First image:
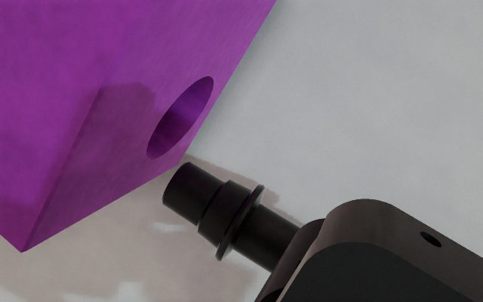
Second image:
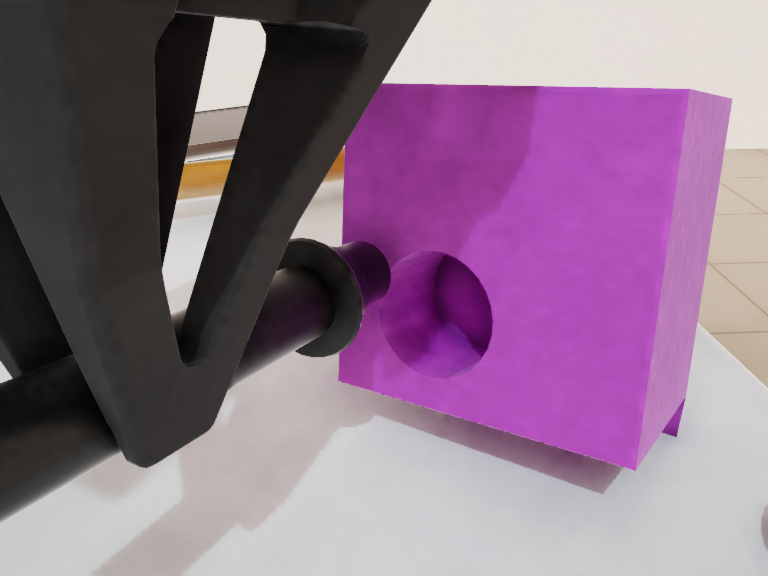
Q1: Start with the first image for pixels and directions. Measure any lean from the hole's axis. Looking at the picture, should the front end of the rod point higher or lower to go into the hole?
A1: higher

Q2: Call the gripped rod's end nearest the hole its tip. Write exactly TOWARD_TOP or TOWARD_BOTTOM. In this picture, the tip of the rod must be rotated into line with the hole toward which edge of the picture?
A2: TOWARD_TOP

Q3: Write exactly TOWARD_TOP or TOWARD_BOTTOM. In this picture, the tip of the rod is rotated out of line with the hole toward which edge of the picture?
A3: TOWARD_BOTTOM

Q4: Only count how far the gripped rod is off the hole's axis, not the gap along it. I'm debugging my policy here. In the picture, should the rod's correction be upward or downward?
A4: Upward

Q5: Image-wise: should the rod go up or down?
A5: Up

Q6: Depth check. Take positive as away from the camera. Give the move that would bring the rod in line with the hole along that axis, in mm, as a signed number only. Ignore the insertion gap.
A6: +3.2
